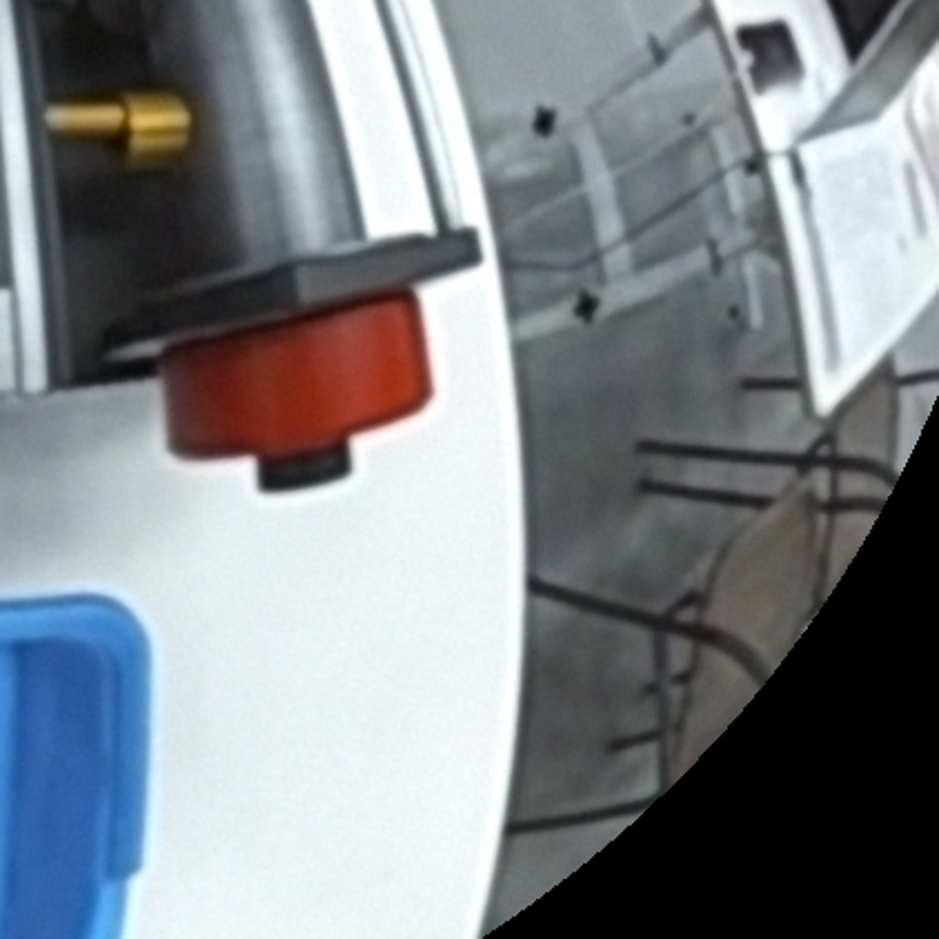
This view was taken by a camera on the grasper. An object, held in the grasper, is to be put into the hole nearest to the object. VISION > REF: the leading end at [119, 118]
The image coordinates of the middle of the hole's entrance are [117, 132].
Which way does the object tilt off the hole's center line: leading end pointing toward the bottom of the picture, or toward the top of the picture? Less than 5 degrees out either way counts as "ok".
ok

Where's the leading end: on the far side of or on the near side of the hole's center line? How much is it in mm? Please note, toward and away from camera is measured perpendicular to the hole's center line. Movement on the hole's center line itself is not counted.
4 mm to the near side

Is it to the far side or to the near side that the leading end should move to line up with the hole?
Far side

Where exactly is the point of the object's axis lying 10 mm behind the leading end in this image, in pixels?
[85, 120]

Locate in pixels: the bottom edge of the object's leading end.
[119, 134]

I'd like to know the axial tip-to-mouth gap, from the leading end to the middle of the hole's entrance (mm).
1

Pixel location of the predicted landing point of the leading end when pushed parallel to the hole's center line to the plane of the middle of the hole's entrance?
[123, 118]
